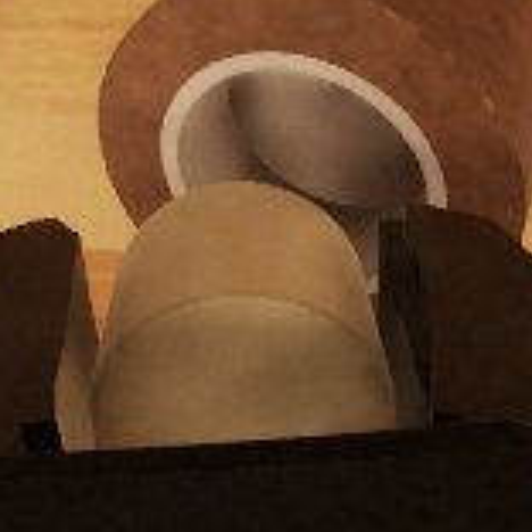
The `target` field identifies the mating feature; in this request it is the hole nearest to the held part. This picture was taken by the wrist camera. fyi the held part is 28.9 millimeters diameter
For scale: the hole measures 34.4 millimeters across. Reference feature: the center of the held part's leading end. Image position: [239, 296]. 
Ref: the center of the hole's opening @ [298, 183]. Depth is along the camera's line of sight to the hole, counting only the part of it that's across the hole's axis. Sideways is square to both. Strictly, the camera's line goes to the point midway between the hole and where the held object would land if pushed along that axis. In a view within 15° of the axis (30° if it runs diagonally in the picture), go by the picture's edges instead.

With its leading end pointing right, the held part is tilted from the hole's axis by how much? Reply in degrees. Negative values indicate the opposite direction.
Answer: -12
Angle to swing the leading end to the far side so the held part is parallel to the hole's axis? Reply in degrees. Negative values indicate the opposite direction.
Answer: -27
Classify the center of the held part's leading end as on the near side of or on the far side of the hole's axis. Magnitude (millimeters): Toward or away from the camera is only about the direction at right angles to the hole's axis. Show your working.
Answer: Leading end at [239, 296], hole at [298, 183]
Gap along the axis ≈ 21.3 mm
Pushed straight in, it lands at [299, 187]
Its miss has a component of 2.6 px to the far side
Scale that way ≈ 5.69 px/mm
Offset = 2.6 / 5.69 = 0.5 mm
Answer: Far side, 0.5 mm
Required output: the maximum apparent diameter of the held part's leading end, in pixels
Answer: 249 px
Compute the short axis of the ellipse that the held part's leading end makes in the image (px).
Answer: 224 px
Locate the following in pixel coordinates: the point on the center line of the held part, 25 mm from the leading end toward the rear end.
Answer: [241, 408]
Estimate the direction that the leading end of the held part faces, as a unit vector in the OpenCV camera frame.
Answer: [-0.05, -0.38, 0.93]
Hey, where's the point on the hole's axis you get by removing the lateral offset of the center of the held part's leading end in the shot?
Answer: [238, 293]
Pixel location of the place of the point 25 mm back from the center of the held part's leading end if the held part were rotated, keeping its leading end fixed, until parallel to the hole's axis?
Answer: [150, 459]
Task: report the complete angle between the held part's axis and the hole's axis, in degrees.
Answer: 29 degrees
